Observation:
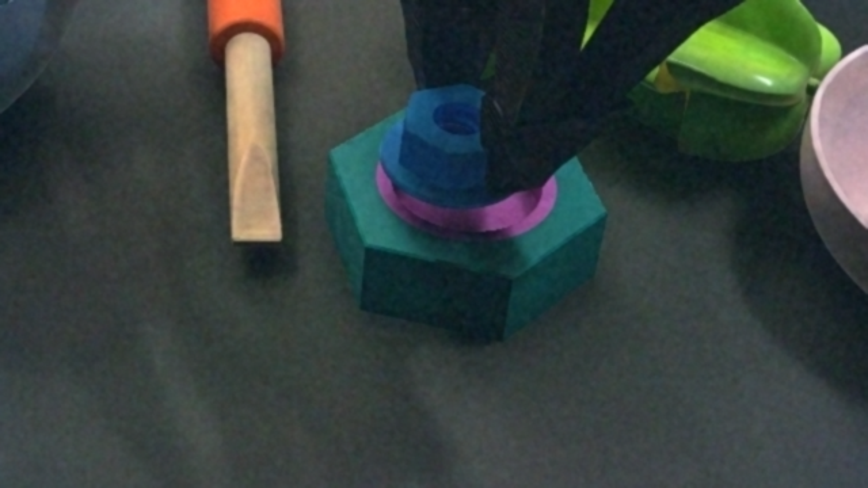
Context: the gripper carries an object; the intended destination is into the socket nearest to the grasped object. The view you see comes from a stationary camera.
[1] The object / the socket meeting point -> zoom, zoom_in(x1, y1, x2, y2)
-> zoom_in(290, 30, 580, 320)
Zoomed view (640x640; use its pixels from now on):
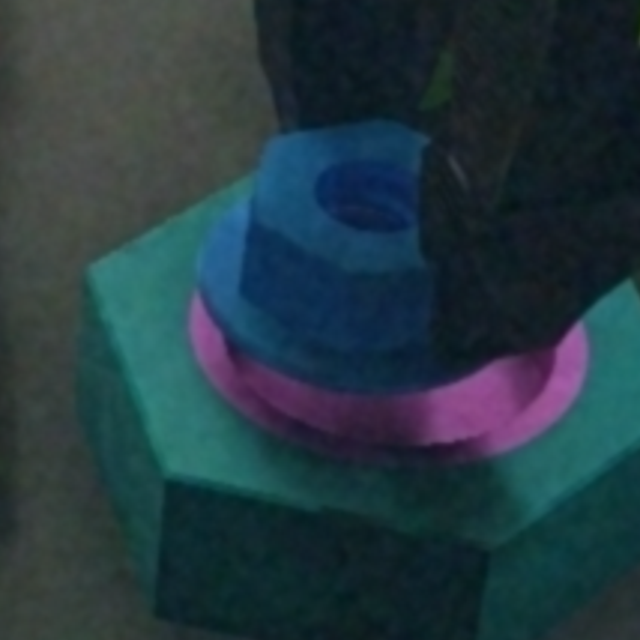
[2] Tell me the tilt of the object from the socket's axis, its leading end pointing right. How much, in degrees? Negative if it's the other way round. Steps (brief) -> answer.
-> Leading end at (359, 292)
10 mm back along its center line: (370, 217)
If it were straight, that would be at (369, 218)
The difference has a component of 1.4 px right
At about 9.7 px/mm, that's 1.4 / 9.7 = 0.1 mm
Its back end leans asin(0.1 / 10) = 1° that way, so its leading end points left
Answer: -1
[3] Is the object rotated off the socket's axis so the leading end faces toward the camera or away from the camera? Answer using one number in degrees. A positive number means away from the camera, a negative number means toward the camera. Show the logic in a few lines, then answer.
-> Leading end at (359, 292)
10 mm back along its center line: (370, 217)
If it were straight, that would be at (369, 218)
The difference has a component of 0.7 px away from the camera
At about 5.97 px/mm, that's 0.7 / 5.97 = 0.1 mm
Its back end leans asin(0.1 / 10) = 1° that way, so its leading end points toward the camera
Answer: -1
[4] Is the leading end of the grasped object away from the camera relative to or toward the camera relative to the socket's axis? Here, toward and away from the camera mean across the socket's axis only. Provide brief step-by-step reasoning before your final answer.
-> Leading end at (359, 292), socket at (389, 332)
Gap along the axis ≈ 7.1 mm
Pushed straight in, it lands at (352, 344)
Its miss has a component of 16.6 px toward the camera
Scale that way ≈ 6.01 px/mm
Offset = 16.6 / 6.01 = 2.8 mm
Answer: Toward
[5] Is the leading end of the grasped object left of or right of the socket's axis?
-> Left
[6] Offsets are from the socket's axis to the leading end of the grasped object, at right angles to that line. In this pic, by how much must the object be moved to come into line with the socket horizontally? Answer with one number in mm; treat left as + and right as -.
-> -3.7 mm
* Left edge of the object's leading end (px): (196, 269)
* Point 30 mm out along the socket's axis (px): (419, 106)
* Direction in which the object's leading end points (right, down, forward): [-0.11, 0.74, 0.66]
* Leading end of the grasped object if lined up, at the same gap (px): (396, 280)
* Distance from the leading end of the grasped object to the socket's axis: 4.6 mm
